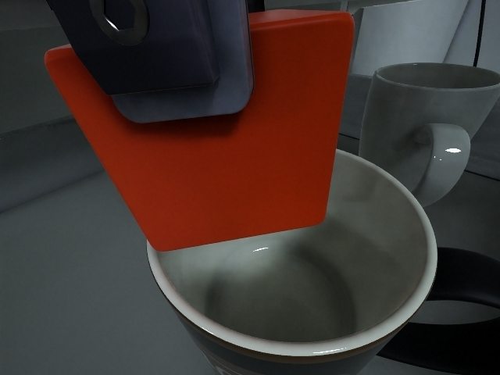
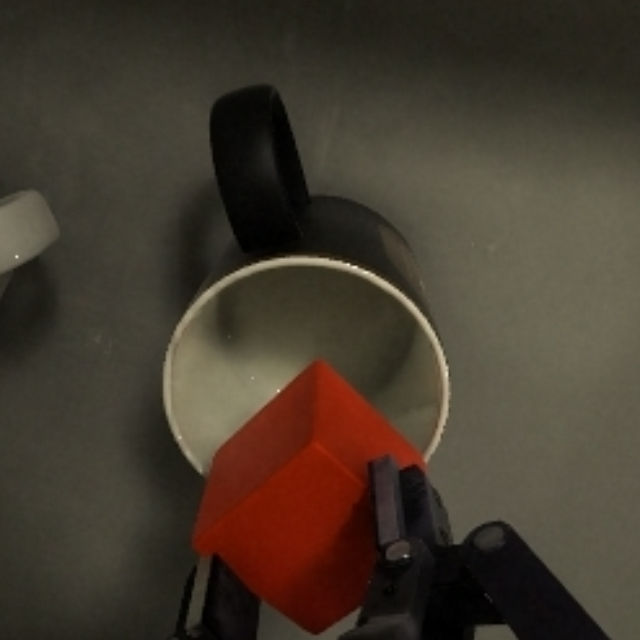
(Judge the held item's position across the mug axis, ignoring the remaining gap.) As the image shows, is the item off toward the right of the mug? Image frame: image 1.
No

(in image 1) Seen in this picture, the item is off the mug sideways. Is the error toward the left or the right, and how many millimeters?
Toward the left, 16.5 mm

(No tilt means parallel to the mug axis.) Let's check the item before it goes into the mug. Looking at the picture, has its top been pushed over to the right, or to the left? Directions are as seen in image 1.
Left

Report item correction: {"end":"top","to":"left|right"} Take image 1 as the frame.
{"end":"top","to":"right"}

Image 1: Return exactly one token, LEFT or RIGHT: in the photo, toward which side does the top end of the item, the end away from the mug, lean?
LEFT

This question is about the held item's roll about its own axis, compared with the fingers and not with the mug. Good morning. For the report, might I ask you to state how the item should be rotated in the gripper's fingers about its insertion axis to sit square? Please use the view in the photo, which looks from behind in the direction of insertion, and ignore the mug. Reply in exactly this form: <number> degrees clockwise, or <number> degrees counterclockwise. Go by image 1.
14 degrees clockwise

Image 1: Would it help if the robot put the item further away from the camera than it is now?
No

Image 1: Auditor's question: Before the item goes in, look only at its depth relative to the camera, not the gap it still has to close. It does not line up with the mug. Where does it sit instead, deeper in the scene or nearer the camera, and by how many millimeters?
Deeper in the scene, 6.3 mm

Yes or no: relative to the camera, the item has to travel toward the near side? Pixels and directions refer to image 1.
Yes
